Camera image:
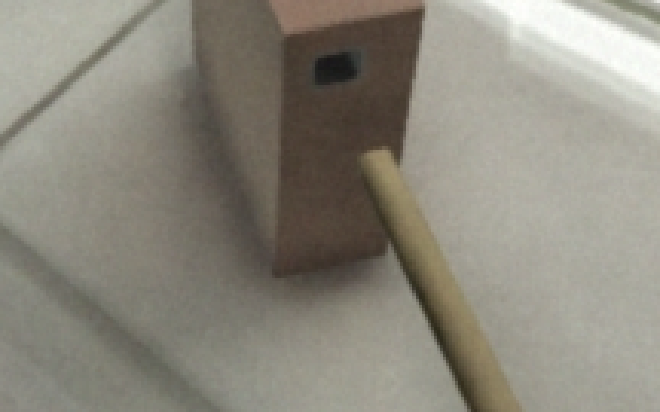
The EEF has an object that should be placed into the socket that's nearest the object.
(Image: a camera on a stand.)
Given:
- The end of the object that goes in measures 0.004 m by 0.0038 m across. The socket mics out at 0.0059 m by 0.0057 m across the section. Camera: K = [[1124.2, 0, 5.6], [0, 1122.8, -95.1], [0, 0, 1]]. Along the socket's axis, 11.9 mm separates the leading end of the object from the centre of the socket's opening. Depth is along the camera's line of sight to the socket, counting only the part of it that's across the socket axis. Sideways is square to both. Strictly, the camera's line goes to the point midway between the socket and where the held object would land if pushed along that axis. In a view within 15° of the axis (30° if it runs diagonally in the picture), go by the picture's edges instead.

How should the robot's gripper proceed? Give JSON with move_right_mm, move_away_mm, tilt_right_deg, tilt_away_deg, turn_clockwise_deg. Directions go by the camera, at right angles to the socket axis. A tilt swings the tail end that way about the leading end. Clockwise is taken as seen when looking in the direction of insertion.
{"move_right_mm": 1.0, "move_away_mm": -2.8, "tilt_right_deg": 0, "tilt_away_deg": -1, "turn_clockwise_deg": 0}
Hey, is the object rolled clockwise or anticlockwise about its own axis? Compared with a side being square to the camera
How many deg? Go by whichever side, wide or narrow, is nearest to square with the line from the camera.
Can't tell exactly from this view: somewhere between 50° clockwise and 14° clockwise. I'd look again from closer, or from another side.
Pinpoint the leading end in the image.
(372, 159)
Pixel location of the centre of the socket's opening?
(337, 68)
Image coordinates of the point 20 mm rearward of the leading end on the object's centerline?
(448, 314)
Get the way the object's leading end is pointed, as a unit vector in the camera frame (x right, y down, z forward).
[-0.15, -0.64, 0.76]
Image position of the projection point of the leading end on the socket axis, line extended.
(374, 144)
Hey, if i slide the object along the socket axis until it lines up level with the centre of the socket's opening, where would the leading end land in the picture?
(335, 83)
